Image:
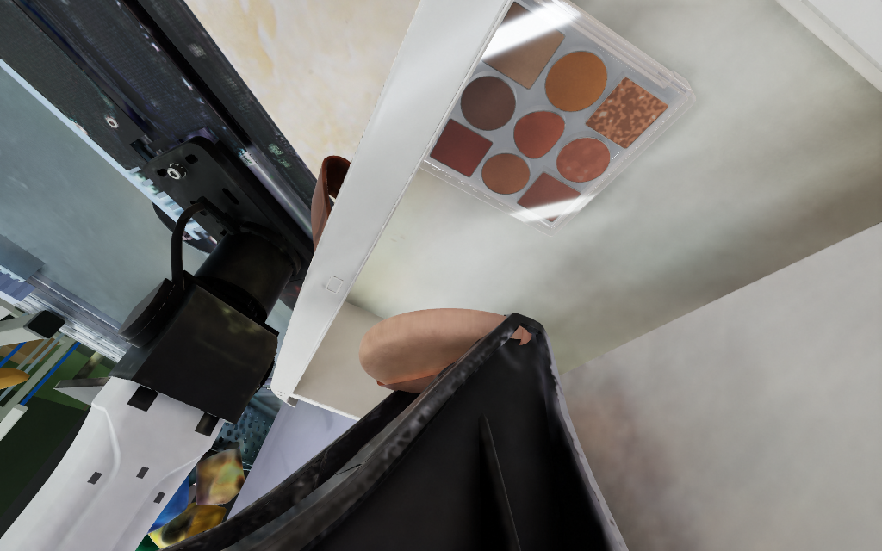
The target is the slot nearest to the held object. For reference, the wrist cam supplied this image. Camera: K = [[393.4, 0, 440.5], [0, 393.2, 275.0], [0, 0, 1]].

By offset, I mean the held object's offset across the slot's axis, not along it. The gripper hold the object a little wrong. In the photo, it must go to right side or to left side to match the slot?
Right side

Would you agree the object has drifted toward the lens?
Yes

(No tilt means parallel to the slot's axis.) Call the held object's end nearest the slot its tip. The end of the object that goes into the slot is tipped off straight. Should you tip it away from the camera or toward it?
away

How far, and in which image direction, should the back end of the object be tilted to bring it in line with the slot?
10° to the left

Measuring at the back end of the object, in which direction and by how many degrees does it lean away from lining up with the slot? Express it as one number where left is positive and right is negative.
-10°
